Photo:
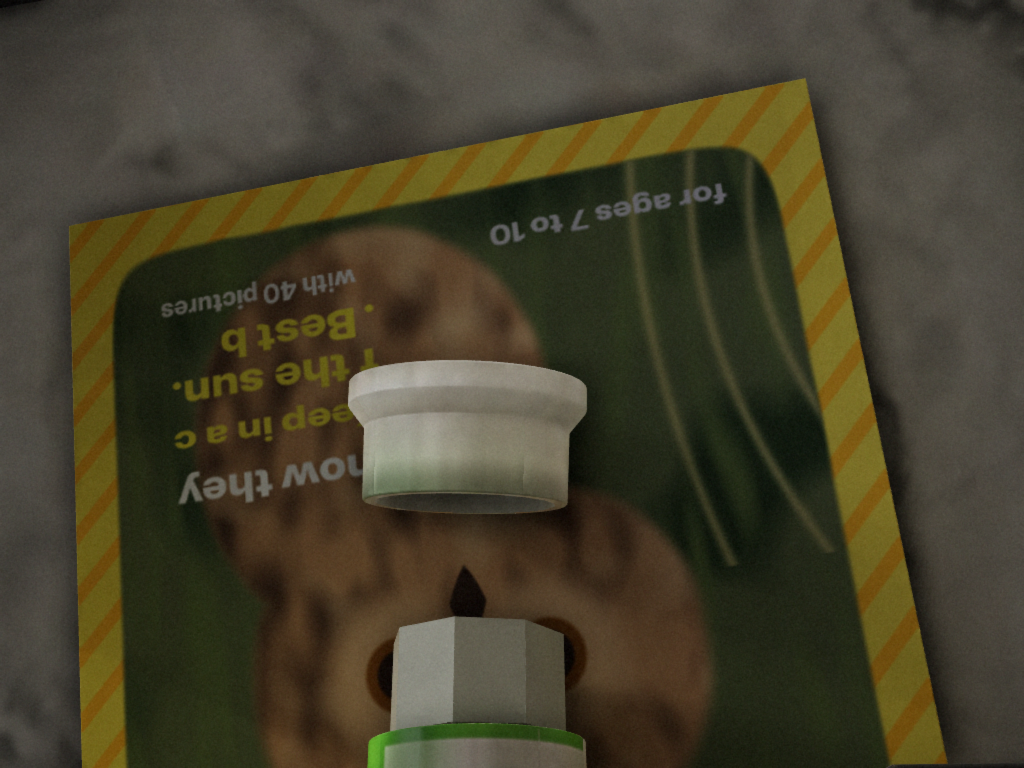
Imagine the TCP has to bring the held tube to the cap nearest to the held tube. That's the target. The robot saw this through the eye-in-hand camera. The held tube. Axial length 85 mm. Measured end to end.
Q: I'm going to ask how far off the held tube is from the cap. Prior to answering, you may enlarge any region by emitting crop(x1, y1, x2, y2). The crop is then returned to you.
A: crop(280, 358, 690, 768)
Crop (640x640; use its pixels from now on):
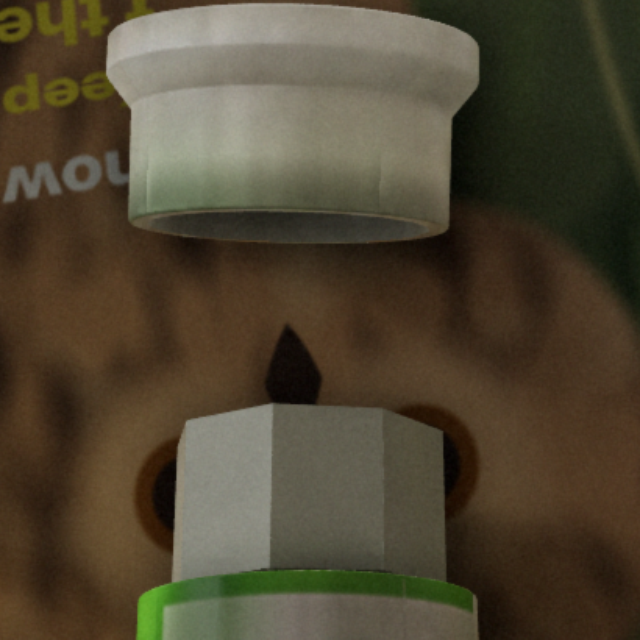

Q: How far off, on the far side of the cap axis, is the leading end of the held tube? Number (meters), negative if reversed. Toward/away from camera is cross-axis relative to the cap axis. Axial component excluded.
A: -0.0002

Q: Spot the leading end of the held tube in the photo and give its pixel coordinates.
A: (308, 438)

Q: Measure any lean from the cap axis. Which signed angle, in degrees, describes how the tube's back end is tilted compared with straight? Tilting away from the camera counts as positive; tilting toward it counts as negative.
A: -15°

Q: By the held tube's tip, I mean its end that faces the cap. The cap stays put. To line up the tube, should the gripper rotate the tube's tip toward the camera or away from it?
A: Rotate the tip 15° toward the camera.

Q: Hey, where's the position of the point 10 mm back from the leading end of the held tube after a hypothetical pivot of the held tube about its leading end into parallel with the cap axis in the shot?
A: (305, 555)

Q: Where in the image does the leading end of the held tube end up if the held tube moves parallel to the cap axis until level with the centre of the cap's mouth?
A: (313, 227)

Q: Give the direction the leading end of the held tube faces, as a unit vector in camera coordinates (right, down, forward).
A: [-0.01, -0.90, 0.45]

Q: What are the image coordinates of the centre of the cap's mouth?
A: (288, 227)
